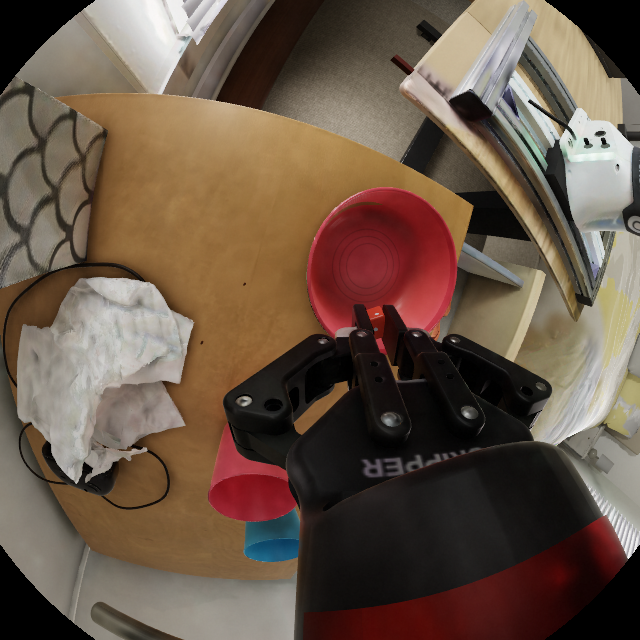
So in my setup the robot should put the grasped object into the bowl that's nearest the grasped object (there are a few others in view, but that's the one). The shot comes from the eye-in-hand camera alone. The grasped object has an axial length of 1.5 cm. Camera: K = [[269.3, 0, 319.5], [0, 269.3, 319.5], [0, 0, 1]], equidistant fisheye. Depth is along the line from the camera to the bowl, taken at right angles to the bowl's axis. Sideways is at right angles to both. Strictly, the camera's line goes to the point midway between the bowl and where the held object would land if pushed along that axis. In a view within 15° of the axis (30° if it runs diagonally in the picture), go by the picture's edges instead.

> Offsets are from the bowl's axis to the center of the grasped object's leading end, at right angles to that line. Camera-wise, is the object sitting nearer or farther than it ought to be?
nearer
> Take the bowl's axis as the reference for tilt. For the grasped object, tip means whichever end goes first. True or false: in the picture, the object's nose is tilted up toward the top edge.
True
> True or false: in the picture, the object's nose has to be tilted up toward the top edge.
False
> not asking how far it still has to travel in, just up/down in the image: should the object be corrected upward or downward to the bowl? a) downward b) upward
b
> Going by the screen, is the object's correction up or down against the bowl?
The correction is up on the screen.
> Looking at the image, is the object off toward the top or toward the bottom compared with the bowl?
It's off toward the bottom of the image.
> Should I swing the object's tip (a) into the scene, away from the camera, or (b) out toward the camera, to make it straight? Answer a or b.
b
